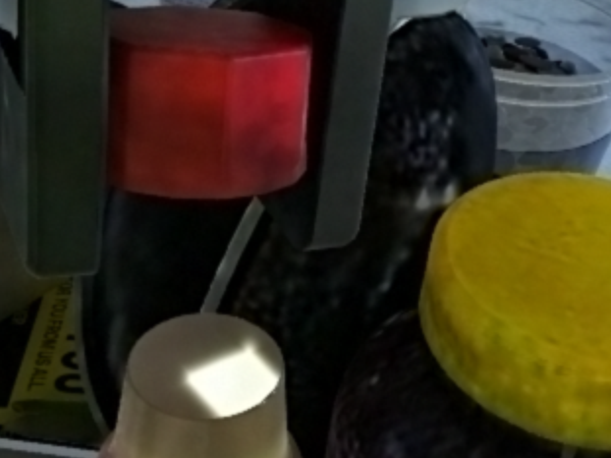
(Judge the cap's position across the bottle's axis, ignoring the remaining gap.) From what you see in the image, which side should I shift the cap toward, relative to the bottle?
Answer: The right

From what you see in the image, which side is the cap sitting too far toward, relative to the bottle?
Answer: The left

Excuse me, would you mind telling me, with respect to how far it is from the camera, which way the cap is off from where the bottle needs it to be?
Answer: Too far from the camera

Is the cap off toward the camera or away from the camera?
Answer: away from the camera

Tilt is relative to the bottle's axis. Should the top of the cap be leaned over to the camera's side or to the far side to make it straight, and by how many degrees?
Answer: To the camera's side, 15 degrees.

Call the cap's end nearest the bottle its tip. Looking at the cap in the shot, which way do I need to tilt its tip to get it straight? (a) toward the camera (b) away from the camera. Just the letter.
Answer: b

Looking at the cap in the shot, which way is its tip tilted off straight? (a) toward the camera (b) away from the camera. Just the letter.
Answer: a
